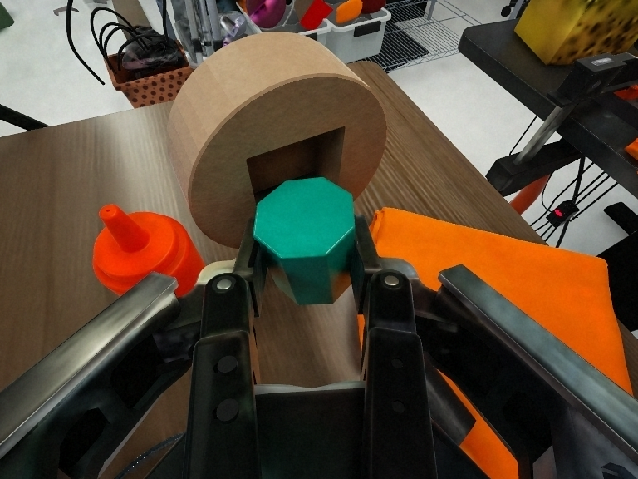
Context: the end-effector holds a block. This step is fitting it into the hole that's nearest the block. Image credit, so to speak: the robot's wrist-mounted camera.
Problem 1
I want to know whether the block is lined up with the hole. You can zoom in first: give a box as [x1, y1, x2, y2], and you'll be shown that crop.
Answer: [160, 50, 420, 310]
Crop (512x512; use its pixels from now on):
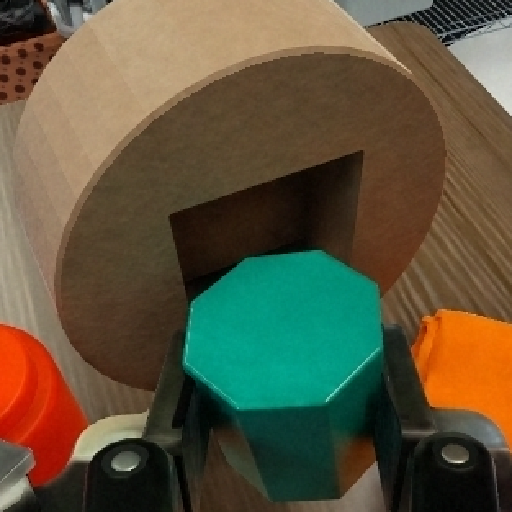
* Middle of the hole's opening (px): (274, 261)
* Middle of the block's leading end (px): (294, 315)
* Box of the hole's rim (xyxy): [168, 149, 364, 353]
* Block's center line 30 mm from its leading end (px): (298, 426)
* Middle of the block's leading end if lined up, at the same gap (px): (290, 285)
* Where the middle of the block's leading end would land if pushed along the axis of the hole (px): (279, 292)

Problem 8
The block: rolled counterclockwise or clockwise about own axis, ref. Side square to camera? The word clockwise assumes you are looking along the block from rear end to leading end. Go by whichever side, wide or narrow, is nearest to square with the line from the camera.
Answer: Counterclockwise

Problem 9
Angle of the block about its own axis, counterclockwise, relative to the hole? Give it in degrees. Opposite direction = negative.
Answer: 7

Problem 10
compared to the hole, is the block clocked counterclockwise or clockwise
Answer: counterclockwise

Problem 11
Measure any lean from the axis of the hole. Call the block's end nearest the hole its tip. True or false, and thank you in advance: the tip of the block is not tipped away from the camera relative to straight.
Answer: False

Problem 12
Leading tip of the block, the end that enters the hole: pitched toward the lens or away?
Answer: Away

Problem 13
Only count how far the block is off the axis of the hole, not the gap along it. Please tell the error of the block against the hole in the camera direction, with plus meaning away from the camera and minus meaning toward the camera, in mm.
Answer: +10.9 mm

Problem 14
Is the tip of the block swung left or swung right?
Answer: It's swung right.

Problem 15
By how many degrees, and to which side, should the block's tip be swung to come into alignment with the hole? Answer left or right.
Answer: 23 degrees, left

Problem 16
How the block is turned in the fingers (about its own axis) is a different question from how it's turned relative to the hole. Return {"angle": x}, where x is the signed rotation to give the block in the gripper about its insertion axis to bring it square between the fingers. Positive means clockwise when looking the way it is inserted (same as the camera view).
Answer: {"angle": 7}

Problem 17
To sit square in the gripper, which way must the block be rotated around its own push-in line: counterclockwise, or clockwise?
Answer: It must be rotated clockwise, by 7 degrees.
